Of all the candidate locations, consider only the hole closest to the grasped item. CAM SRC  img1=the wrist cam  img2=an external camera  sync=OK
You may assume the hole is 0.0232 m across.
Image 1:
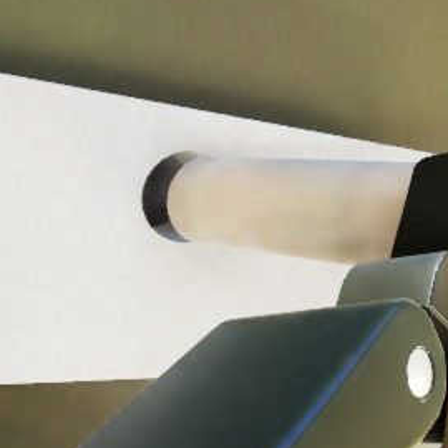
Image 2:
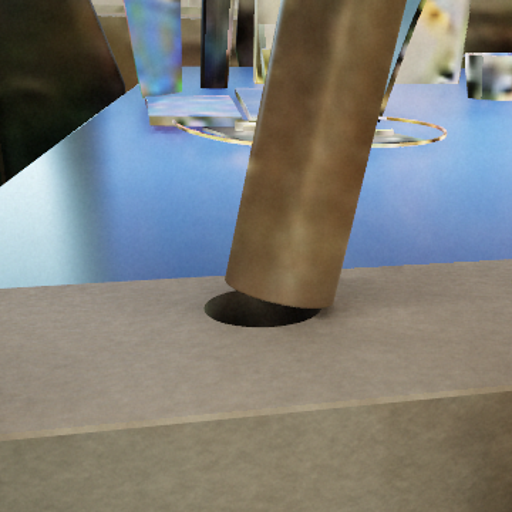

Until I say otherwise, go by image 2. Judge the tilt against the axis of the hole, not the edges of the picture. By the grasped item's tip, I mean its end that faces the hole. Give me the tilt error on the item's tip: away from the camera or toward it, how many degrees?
Toward the camera, 4.9°
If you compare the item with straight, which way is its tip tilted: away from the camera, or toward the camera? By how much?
Toward the camera, 4.9 degrees
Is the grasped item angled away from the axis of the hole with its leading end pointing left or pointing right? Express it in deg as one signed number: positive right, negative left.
-13.0
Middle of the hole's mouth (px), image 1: (189, 196)
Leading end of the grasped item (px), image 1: (205, 199)
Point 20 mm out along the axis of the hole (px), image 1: (219, 202)
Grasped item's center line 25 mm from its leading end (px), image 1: (269, 205)
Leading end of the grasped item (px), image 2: (279, 291)
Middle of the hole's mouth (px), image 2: (263, 306)
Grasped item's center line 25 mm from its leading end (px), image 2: (307, 165)
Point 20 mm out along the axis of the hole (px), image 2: (260, 206)
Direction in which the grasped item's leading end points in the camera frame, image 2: [-0.23, 0.93, 0.27]
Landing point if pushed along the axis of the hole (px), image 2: (279, 305)
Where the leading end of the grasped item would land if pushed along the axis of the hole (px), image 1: (201, 198)
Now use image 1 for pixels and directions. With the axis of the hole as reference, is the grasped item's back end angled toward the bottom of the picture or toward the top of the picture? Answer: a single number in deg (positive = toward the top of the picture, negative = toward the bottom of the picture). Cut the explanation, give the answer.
4.0
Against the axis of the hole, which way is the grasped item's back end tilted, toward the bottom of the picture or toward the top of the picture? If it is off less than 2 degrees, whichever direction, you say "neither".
Up
